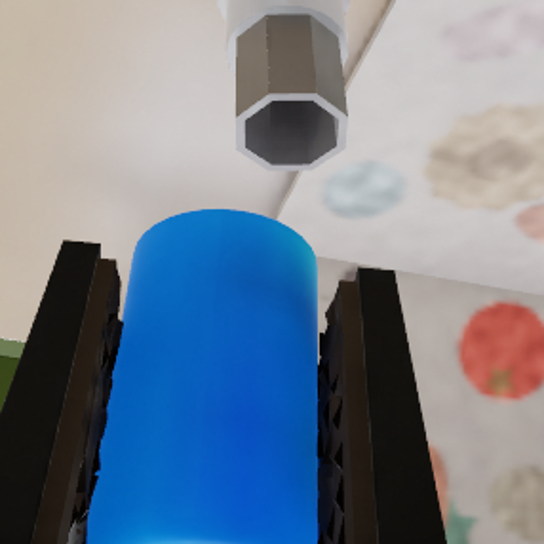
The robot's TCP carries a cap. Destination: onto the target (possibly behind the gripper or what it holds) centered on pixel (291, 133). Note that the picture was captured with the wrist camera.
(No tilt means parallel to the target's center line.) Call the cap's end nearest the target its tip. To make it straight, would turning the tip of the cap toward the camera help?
No
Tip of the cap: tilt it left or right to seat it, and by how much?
Left by 3°
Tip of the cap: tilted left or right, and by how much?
Right by 3°
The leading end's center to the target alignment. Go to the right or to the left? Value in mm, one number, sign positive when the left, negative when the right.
-9.8
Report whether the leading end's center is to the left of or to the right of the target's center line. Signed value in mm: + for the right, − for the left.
-9.8
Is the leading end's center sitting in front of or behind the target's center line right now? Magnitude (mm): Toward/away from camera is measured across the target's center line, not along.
In front, 6.1 mm
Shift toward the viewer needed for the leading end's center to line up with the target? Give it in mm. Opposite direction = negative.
-6.1
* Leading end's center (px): [225, 263]
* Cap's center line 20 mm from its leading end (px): [212, 412]
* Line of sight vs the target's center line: 47 degrees
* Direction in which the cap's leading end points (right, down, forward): [0.03, -0.69, 0.72]
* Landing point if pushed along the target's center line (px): [228, 107]
